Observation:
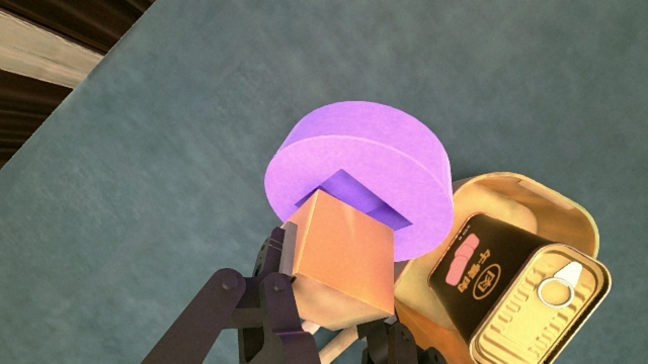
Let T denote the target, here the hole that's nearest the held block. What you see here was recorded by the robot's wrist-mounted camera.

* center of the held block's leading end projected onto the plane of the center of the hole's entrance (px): (338, 214)
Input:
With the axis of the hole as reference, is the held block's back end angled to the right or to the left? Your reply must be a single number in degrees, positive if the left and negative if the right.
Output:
-8.0
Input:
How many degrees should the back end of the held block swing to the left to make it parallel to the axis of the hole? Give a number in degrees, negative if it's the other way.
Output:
8.0
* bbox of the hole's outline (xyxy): [293, 167, 413, 246]
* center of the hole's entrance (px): (349, 213)
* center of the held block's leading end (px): (333, 228)
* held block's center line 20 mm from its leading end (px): (329, 256)
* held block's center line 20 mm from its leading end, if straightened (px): (324, 256)
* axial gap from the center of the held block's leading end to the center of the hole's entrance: 0.0113 m
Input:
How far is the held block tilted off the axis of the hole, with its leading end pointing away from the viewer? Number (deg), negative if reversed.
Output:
1.9
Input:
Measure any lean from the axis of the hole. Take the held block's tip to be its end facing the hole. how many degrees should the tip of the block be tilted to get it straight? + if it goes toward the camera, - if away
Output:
+1.9°
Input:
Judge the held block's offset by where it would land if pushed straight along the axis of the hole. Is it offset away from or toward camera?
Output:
Away
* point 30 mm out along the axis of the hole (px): (337, 254)
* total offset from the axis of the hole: 0.0081 m
